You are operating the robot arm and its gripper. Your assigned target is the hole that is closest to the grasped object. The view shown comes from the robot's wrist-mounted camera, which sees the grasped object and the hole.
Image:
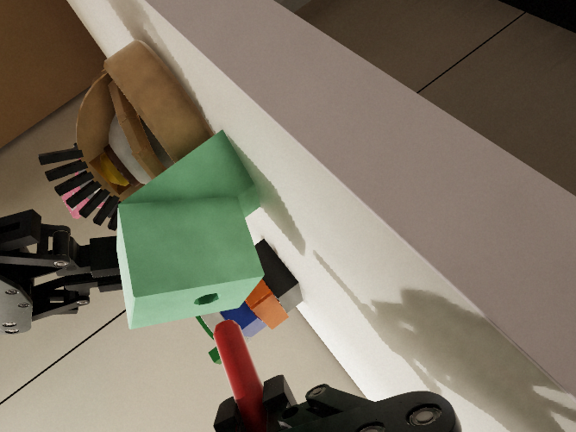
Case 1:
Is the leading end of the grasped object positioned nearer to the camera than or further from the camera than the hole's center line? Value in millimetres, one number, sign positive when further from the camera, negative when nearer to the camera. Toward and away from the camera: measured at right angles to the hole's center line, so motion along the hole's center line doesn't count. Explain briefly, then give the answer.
Leading end at [223, 323], hole at [207, 299]
Gap along the axis ≈ 12.1 mm
Pushed straight in, it lands at [215, 294]
Its miss has a component of 2.2 px nearer to the camera
Scale that way ≈ 0.8 px/mm
Offset = 2.2 / 0.8 = 2.8 mm
So: -2.8
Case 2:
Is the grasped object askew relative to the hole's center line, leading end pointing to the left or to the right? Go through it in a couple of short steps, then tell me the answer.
Leading end at [223, 323]
30 mm back along its center line: [252, 403]
If it were straight, that would be at [246, 406]
The difference has a component of 6.4 px to the right
At about 2.92 px/mm, that's 6.4 / 2.92 = 2.2 mm
Its back end leans asin(2.2 / 30) = 4° that way, so its leading end points to the left
So: left
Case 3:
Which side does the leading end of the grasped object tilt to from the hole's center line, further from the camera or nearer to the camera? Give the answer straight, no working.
further
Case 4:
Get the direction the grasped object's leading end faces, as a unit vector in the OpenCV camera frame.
[-0.36, -0.80, 0.48]
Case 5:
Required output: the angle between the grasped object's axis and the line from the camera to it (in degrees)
72°
